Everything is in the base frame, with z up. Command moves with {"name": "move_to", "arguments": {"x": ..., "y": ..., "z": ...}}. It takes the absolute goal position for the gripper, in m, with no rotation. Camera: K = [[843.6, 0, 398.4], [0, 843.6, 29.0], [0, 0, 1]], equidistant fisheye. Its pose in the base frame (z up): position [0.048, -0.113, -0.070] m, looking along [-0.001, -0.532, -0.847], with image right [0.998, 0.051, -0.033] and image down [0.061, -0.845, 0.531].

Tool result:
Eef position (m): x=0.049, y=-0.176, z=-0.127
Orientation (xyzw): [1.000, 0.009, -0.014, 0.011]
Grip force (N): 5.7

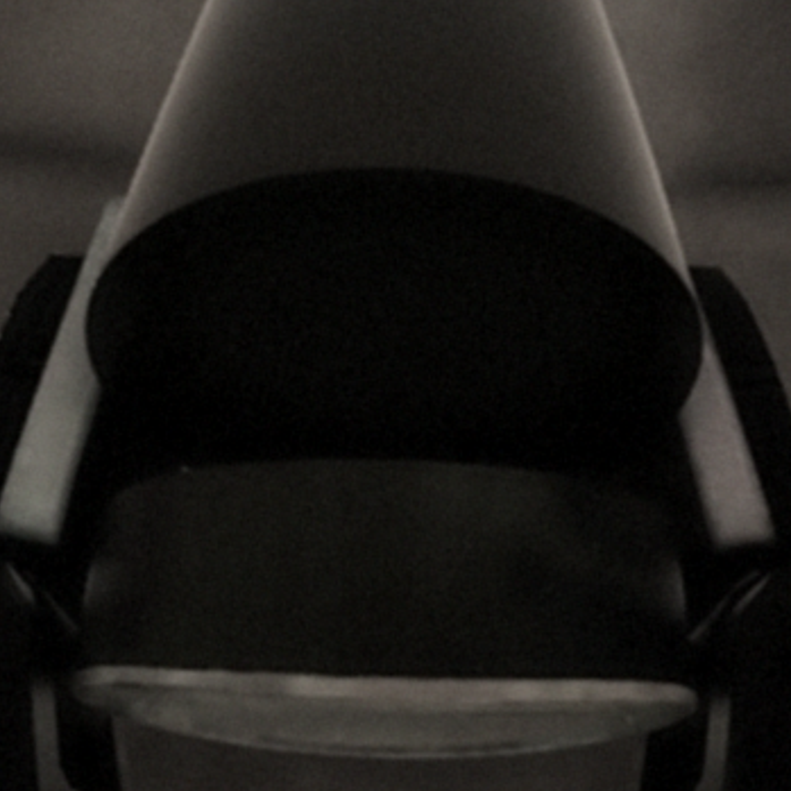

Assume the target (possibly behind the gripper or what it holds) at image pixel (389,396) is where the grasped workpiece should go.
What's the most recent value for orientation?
[1.000, 0.009, -0.014, 0.011]
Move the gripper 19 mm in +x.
{"name": "move_to", "arguments": {"x": 0.068, "y": -0.176, "z": -0.127}}
